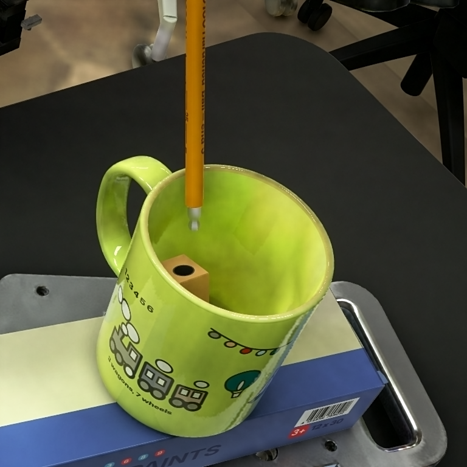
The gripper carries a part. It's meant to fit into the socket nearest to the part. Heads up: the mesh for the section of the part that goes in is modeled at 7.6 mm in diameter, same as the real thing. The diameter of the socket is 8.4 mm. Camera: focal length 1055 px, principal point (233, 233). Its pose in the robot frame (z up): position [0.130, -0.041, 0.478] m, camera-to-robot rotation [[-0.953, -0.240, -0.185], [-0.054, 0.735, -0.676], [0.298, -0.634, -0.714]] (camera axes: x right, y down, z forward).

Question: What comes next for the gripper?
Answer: Tilt the part's tail end 6 degrees closer to the camera, pivoting on its leading end. Move the part 5 mm left and 2 mm farther from the camera. Then guide it straight in.

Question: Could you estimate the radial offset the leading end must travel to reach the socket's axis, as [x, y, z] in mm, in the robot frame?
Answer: [4.6, -1.2, -1.9]

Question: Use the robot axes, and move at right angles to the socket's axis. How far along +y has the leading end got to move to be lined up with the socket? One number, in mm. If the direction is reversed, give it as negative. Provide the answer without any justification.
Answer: -1

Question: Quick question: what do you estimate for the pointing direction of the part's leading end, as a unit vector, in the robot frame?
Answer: [-0.27, 0.42, -0.87]

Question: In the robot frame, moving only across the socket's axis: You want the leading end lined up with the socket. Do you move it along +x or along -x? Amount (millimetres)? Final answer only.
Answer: +x, 5 mm
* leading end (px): (194, 229)
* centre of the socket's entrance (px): (183, 270)
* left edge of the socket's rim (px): (173, 270)
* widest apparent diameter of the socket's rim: 19 px
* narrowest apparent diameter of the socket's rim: 10 px

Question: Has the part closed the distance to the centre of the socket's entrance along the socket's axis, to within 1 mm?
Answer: no
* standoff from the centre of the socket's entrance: 21 mm
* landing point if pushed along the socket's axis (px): (194, 272)
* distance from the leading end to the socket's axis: 5 mm
